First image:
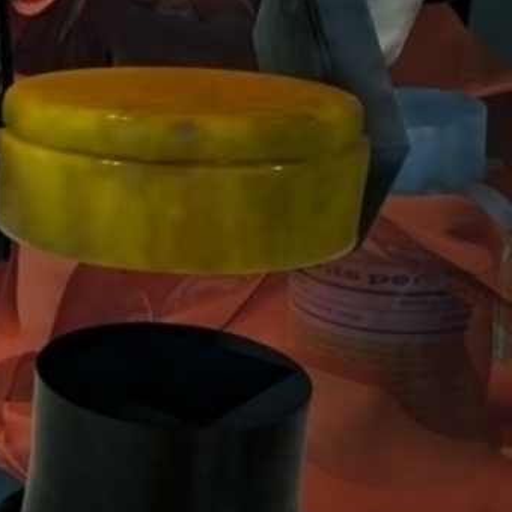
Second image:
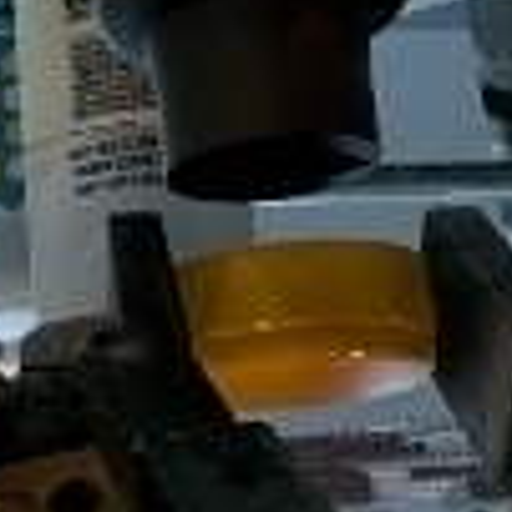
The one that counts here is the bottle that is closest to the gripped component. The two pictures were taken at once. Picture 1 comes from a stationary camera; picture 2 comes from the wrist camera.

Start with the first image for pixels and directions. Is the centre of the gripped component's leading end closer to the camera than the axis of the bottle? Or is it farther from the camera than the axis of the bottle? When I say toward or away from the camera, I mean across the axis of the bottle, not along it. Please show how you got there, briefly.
The first image: leading end at (172, 223), bottle at (171, 370)
The second image: leading end at (282, 282), bottle at (272, 171)
Let g be the gap along the axis, d the offset away from the first image's camera, and s the offset to the right in the first image
s ≈ -1.2 mm
In the first image it looks 16.5 mm out along the axis: 0.92 g + 0.39 d = 16.5
In the second image it looks 15.7 mm out along the axis: 0.95 g - 0.27 d + 0.12 s = 15.7
Solving: g = 17.2 mm, d = 1.8 mm
So: Farther
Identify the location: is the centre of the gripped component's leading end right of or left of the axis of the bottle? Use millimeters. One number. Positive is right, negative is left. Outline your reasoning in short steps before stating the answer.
Leading end at (172, 223), bottle at (171, 370)
Gap along the axis ≈ 17.1 mm
Pushed straight on, it lands at (161, 363)
Its miss has a component of 10.9 px left
Scale that way ≈ 8.74 px/mm
Offset = 10.9 / 8.74 = 1.2 mm
So: -1.2
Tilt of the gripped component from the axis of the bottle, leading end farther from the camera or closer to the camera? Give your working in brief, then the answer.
Leading end at (172, 223)
10 mm back along its center line: (177, 136)
If it were straight, that would be at (179, 137)
The difference has a component of 0.8 px farther from the camera
At about 2.01 px/mm, that's 0.8 / 2.01 = 0.4 mm
Its back end leans asin(0.4 / 10) = 2° that way, so its leading end points closer to the camera
So: Closer
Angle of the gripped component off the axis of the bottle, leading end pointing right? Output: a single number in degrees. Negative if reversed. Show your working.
Leading end at (172, 223)
10 mm back along its center line: (177, 136)
If it were straight, that would be at (179, 137)
The difference has a component of 1.6 px left
At about 9.16 px/mm, that's 1.6 / 9.16 = 0.2 mm
Its back end leans asin(0.2 / 10) = 1° that way, so its leading end points right
So: 1
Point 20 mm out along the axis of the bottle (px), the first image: (185, 204)
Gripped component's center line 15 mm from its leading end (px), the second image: (293, 386)
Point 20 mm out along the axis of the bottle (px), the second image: (287, 304)
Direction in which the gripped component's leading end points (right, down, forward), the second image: [-0.06, -0.96, 0.28]
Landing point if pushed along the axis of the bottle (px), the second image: (269, 167)
